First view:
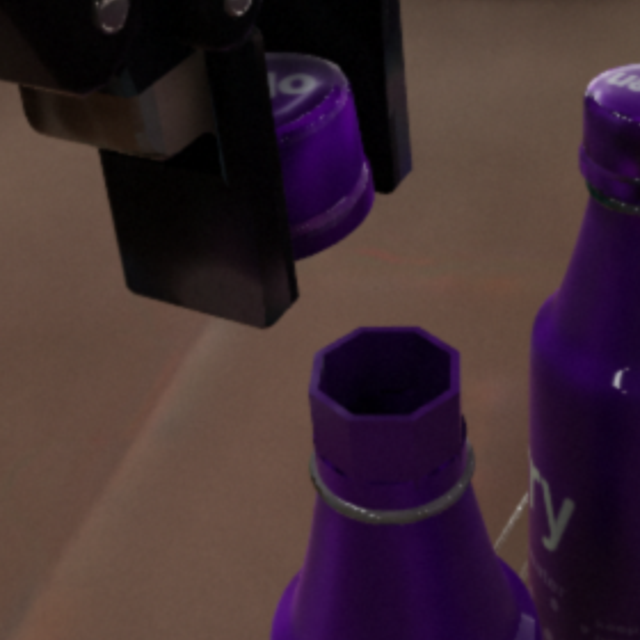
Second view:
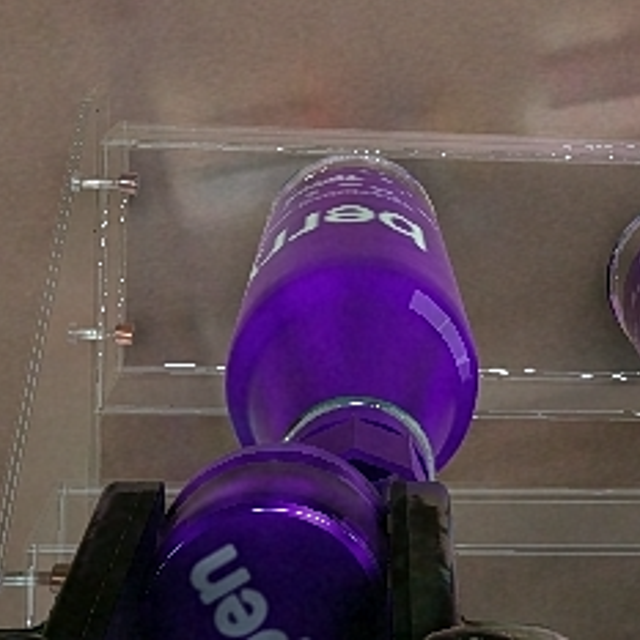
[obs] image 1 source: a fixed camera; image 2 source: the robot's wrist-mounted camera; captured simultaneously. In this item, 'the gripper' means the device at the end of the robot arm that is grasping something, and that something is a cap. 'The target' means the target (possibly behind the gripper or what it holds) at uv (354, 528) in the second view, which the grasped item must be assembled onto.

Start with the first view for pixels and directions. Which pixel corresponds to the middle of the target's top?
(385, 371)
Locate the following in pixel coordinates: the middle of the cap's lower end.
(267, 209)
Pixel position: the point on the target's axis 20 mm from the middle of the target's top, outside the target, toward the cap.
(377, 261)
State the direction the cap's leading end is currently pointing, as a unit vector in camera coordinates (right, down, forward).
[0.18, 0.83, 0.53]
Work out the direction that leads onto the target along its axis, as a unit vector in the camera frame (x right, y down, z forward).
[0.09, 0.83, 0.55]
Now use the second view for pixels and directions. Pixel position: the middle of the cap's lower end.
(277, 562)
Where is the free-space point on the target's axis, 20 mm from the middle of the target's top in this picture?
(354, 597)
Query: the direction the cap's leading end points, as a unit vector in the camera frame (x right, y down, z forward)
[-0.07, -0.01, 1.00]
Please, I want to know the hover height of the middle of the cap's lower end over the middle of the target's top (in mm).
32 mm
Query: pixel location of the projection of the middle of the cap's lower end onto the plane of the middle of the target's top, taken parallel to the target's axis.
(289, 456)
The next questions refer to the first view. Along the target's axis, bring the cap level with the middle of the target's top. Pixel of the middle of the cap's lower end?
(291, 390)
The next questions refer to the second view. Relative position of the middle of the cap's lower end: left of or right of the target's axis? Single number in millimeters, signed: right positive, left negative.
-10
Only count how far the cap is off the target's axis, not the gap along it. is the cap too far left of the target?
yes
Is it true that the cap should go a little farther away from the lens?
Yes
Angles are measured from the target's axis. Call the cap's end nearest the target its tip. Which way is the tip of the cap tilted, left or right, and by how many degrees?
Right, 2.1 degrees
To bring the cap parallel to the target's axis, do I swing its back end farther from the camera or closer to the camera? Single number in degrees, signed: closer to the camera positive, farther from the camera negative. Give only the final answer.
-4.9
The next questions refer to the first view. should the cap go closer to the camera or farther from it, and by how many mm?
farther from the camera, 2 mm
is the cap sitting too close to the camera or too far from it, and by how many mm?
too close to the camera, 2 mm
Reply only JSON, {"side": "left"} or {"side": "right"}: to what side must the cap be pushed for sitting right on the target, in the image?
{"side": "right"}
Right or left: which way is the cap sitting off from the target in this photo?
left
